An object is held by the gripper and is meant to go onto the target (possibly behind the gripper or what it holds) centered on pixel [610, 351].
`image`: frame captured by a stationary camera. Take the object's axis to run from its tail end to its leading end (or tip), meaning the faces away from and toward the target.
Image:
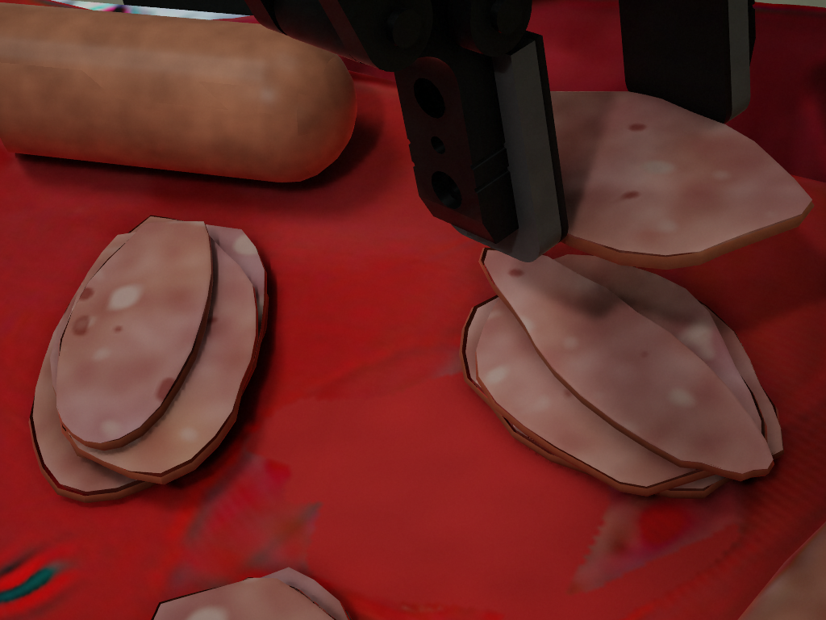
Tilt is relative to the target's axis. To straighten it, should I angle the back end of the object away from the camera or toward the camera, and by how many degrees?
Toward the camera, 10 degrees
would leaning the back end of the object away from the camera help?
no
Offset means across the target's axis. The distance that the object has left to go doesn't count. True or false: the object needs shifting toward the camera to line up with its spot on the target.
True
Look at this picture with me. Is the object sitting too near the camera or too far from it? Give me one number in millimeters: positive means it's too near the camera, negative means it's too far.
-3 mm
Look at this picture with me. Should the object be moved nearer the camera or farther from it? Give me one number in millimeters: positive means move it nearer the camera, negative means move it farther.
+3 mm
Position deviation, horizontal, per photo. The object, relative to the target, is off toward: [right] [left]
Right
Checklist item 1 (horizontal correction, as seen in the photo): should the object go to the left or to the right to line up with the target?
Left
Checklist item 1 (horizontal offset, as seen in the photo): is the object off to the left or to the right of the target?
Right
